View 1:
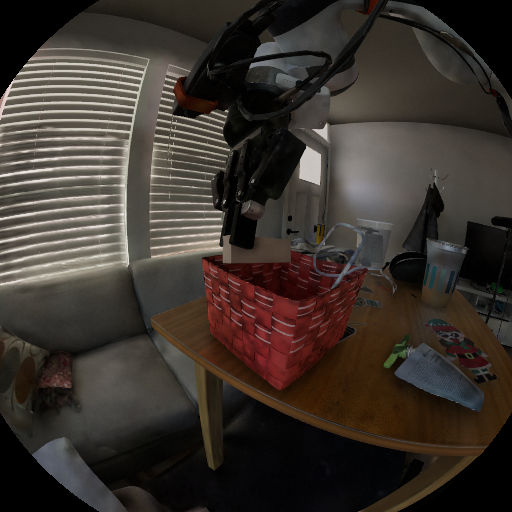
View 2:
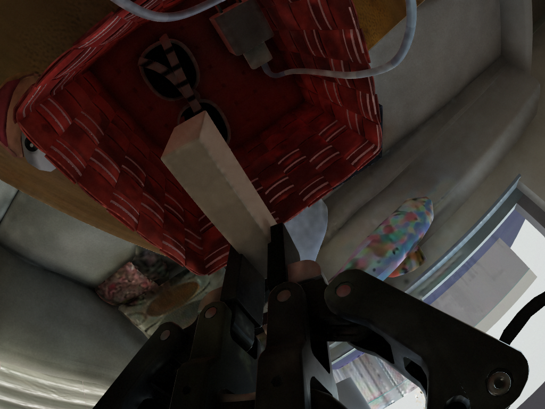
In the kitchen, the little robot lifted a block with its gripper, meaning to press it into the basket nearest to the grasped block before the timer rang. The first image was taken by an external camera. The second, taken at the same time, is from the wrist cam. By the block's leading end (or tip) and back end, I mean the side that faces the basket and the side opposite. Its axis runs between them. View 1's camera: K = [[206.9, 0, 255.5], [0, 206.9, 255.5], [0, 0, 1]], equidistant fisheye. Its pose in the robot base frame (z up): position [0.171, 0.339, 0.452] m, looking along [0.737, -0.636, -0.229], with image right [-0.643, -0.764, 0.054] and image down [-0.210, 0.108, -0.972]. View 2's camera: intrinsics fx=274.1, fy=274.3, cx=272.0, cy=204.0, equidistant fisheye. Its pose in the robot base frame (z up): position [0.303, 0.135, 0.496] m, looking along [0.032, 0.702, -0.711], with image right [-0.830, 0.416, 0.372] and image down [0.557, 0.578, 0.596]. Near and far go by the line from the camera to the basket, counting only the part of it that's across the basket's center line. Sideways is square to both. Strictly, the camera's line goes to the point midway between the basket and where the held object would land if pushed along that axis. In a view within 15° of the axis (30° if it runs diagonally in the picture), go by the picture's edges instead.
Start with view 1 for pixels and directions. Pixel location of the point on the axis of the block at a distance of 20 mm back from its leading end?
[259, 242]
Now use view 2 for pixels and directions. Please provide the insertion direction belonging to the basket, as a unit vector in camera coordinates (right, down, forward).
[-0.37, -0.60, 0.71]
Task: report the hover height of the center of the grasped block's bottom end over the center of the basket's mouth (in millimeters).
8.3 mm
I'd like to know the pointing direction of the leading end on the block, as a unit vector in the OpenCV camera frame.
[-0.12, -0.63, 0.76]
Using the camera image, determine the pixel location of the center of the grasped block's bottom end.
[235, 187]
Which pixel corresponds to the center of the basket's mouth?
[234, 122]
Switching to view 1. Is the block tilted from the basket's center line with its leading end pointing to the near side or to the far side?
Near side
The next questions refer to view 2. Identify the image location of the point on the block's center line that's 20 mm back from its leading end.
[236, 217]
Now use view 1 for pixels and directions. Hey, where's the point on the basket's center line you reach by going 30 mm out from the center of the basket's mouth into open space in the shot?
[289, 242]
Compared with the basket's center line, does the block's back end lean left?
Yes
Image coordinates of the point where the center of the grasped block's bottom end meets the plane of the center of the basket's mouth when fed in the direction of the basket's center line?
[259, 270]
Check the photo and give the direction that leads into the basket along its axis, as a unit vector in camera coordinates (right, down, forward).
[-0.05, 0.97, 0.23]
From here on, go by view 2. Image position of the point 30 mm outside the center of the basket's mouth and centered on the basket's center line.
[258, 154]
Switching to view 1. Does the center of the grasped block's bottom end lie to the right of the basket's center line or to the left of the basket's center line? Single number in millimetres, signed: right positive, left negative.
-27.1
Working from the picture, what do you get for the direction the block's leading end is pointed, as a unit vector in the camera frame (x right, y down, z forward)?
[0.00, 1.00, -0.02]
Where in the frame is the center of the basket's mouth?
[286, 271]
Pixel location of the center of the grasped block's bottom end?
[259, 262]
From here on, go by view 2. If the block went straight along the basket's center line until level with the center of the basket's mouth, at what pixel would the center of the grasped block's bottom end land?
[230, 177]
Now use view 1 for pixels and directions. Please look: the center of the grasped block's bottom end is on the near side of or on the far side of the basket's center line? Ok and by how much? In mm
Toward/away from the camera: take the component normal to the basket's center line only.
Near side, 5.2 mm
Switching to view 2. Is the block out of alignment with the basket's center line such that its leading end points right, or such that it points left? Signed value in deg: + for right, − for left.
14
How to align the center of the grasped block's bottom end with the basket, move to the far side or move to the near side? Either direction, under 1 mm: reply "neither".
Near side
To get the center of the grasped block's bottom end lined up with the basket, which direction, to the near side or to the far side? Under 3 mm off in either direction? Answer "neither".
Near side
